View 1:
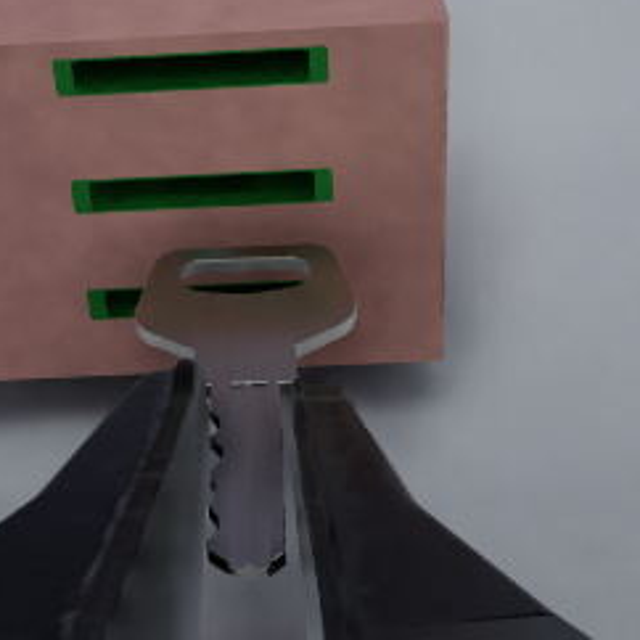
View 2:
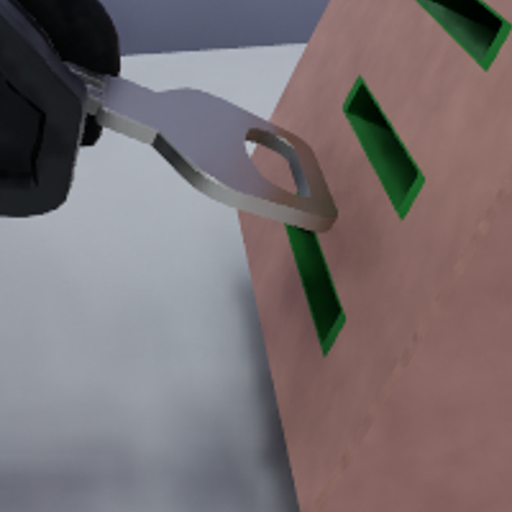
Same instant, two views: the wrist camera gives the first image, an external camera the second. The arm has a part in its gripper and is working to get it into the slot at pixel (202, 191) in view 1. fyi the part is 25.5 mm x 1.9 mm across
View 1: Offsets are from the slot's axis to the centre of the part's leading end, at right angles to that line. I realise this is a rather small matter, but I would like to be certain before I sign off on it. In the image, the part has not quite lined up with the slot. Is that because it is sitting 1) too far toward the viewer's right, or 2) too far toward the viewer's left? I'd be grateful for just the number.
1
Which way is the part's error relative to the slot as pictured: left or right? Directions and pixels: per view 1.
Right
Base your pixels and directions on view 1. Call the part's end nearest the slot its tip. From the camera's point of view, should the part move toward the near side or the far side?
Toward the near side.
